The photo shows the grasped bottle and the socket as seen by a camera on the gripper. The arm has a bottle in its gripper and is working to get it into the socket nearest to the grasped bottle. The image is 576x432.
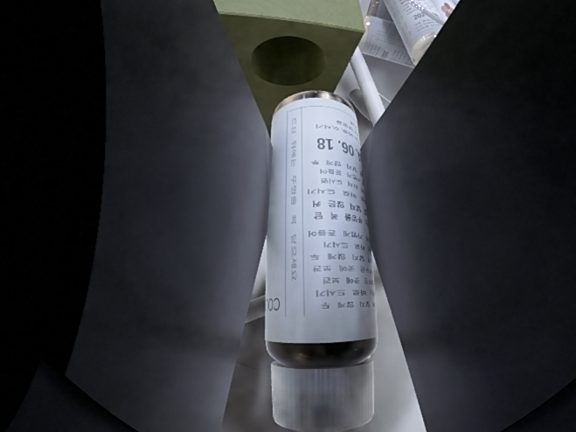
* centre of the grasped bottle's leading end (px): (314, 115)
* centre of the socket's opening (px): (288, 63)
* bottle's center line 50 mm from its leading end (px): (320, 299)
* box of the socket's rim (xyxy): [249, 36, 326, 85]
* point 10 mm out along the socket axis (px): (287, 88)
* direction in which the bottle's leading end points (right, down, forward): [-0.02, -0.85, 0.52]
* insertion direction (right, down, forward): [-0.02, -0.91, 0.41]
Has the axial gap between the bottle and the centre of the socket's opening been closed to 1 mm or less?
no
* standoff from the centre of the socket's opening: 19.9 mm
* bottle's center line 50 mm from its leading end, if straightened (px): (320, 299)
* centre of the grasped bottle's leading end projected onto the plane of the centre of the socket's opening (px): (311, 62)
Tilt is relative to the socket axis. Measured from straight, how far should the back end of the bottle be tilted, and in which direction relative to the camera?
7°, away from the camera
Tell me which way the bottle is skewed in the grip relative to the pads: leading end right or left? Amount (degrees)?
left, 1 degree
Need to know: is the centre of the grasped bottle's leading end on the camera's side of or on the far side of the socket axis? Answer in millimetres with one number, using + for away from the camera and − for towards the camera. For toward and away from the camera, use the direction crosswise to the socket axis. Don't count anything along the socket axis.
-0.1
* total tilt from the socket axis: 7 degrees
